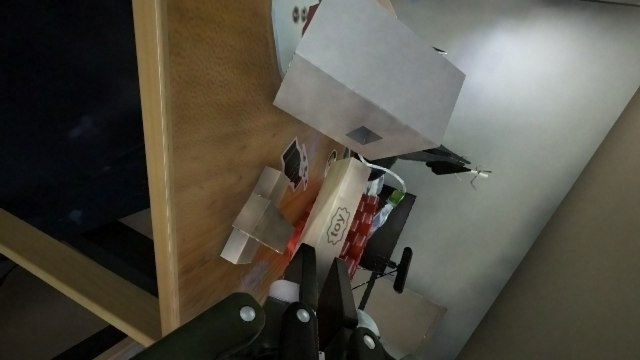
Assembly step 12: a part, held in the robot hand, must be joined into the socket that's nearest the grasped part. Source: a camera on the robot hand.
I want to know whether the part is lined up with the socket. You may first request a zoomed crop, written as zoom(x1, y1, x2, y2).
zoom(260, 50, 500, 290)
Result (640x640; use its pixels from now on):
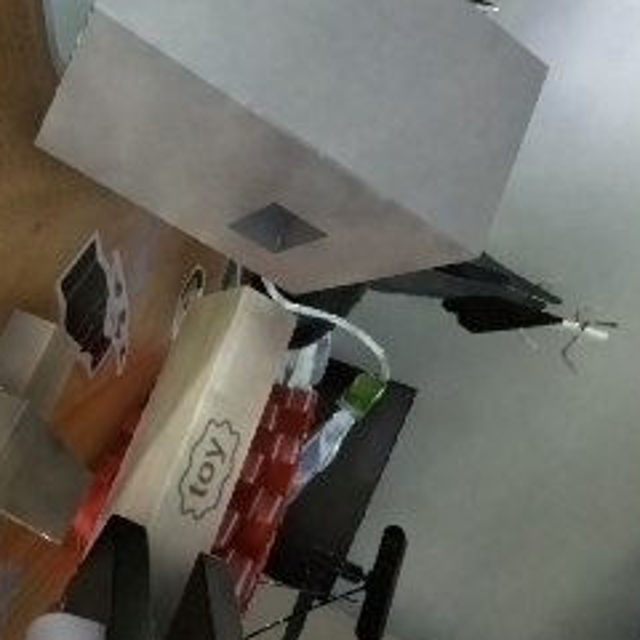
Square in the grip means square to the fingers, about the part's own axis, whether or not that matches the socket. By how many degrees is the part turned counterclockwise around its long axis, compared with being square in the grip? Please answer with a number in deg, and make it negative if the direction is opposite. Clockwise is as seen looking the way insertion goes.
-8.6
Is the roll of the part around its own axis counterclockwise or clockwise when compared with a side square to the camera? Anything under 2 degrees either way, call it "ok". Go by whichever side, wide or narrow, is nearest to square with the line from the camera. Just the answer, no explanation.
Clockwise
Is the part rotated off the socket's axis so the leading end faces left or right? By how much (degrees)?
Left, 1.4 degrees
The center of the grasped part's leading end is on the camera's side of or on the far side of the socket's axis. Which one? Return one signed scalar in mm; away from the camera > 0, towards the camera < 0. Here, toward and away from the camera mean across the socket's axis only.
-7
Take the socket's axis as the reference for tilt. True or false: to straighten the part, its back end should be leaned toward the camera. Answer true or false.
false
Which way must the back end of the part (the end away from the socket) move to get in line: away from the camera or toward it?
Away from the camera
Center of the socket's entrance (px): [274, 230]
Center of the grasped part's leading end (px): [242, 306]
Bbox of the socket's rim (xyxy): [226, 201, 329, 254]
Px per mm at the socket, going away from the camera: 1.7
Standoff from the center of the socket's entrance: 22 mm
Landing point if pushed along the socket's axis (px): [279, 220]
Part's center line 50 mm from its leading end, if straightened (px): [152, 515]
